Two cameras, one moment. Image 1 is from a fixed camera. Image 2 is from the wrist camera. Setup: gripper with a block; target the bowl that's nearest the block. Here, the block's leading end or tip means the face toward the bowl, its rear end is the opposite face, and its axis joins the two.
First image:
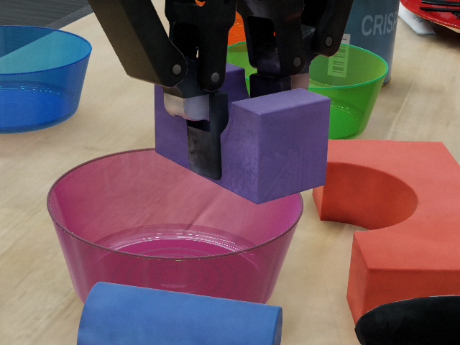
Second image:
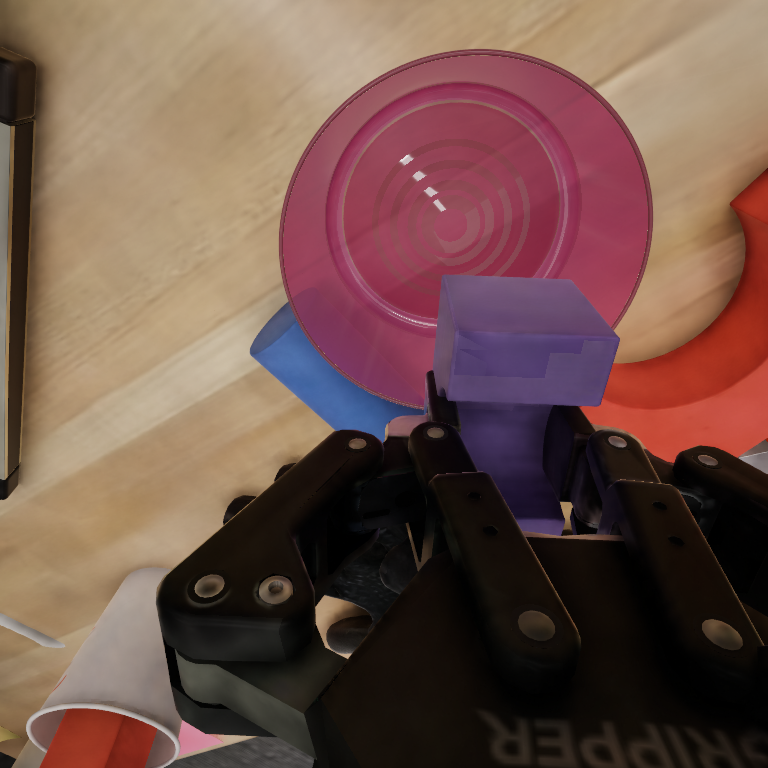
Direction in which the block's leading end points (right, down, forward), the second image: [0.01, -0.52, 0.86]
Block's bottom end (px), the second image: (488,387)
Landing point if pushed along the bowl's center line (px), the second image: (478,351)
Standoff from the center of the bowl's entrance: 24 mm
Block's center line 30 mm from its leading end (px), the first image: (237,102)
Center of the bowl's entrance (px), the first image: (176,195)
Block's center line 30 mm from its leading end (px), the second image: (505,445)
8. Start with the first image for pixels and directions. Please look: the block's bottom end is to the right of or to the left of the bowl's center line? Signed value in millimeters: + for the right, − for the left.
+27
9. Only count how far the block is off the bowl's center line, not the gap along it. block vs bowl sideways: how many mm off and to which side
27 mm, right
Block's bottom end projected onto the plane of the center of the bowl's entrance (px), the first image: (234,216)
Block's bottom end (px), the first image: (236,168)
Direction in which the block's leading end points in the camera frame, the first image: [-0.02, 0.93, 0.37]
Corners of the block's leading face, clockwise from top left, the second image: (441,272), (572,278), (525,479), (421,474)
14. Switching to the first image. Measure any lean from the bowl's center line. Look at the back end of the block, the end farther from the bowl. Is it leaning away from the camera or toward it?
Away
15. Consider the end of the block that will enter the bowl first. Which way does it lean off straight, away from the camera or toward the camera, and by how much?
Toward the camera, 2°
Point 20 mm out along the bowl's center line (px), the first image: (177,156)
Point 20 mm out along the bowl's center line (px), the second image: (468,291)
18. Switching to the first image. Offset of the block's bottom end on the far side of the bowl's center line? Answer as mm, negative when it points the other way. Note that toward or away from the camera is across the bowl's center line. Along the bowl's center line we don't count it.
-19
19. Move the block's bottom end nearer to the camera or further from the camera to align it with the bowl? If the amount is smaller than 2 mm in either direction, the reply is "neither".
Further
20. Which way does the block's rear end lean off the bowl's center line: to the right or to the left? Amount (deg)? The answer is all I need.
Left, 1°
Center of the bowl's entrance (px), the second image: (461,265)
